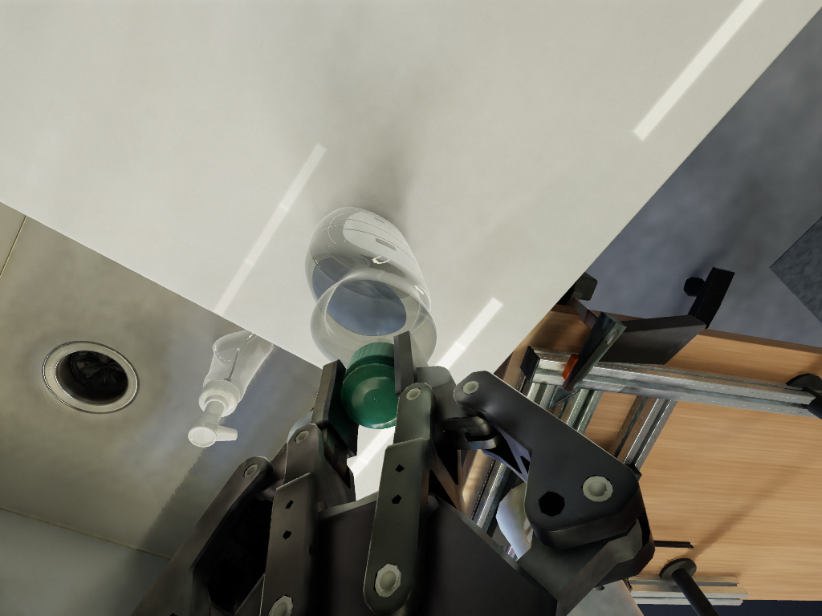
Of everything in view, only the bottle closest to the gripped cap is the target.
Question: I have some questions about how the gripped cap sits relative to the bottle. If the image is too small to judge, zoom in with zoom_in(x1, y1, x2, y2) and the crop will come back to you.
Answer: zoom_in(310, 280, 450, 420)
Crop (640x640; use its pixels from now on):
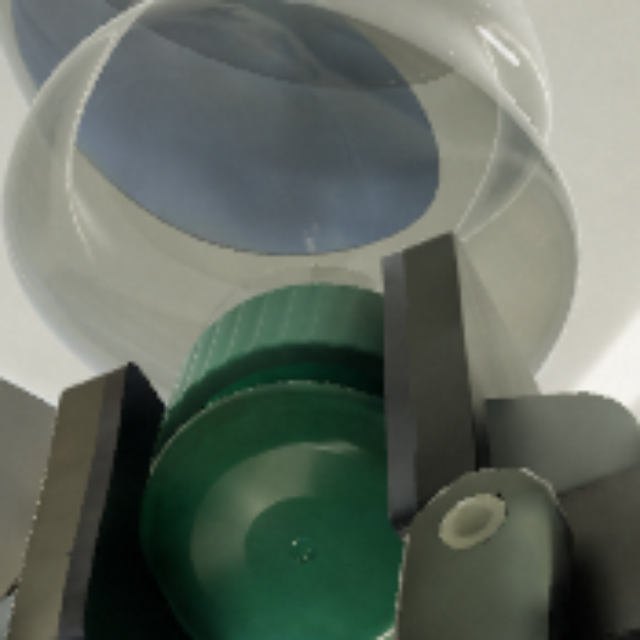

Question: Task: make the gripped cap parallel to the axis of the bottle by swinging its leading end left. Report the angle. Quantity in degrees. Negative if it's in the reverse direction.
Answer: 8

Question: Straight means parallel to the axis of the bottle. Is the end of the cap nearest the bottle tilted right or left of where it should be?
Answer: right

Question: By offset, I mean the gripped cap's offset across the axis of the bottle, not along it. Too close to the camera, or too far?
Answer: Too close.

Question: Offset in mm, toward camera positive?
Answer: 2.0 mm

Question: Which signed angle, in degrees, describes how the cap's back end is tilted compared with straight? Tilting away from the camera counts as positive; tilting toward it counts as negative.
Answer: -6°
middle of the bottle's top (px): [313, 365]
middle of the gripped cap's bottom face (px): [326, 425]
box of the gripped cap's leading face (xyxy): [170, 282, 482, 561]
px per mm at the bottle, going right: 9.9
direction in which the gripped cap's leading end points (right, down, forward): [0.03, -0.33, 0.94]
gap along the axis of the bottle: 14.3 mm
